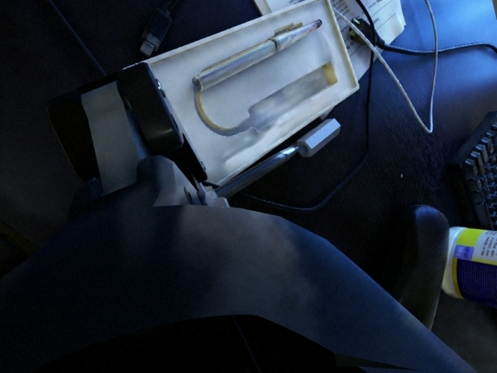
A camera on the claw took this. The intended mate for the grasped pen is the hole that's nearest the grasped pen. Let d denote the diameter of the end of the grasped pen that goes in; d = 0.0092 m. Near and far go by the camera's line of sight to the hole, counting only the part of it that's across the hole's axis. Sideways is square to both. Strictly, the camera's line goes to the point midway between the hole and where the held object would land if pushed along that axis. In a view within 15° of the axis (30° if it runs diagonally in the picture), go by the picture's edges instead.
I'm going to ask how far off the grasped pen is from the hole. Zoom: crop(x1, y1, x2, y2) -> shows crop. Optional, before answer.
crop(260, 90, 360, 190)
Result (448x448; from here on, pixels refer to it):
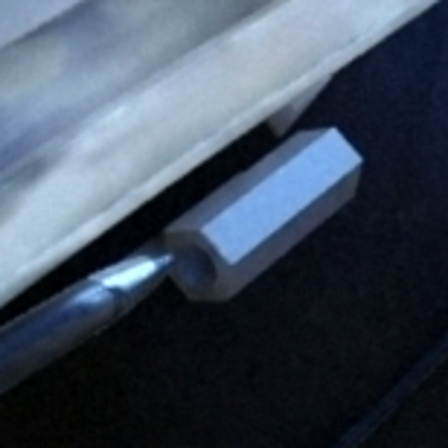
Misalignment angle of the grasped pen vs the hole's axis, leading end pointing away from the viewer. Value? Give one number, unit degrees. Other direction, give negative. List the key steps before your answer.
Leading end at [165, 260]
30 mm back along its center line: [65, 320]
If it were straight, that would be at [59, 341]
The difference has a component of 15.3 px toward the viewer
At about 3.31 px/mm, that's 15.3 / 3.31 = 4.6 mm
Its back end leans asin(4.6 / 30) = 9° that way, so its leading end points away from the viewer
=> 9
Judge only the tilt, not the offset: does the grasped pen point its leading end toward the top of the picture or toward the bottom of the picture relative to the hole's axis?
Down
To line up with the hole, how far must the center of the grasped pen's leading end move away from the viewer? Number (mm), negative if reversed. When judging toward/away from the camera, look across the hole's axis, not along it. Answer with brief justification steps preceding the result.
Leading end at [165, 260], hole at [195, 266]
Gap along the axis ≈ 4.6 mm
Pushed straight in, it lands at [180, 248]
Its miss has a component of 0.5 px away from the viewer
Scale that way ≈ 3.59 px/mm
Offset = 0.5 / 3.59 = 0.1 mm
=> -0.1
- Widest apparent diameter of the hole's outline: 52 px
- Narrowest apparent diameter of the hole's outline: 35 px
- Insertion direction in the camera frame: [0.70, -0.54, 0.47]
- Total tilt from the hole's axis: 10°
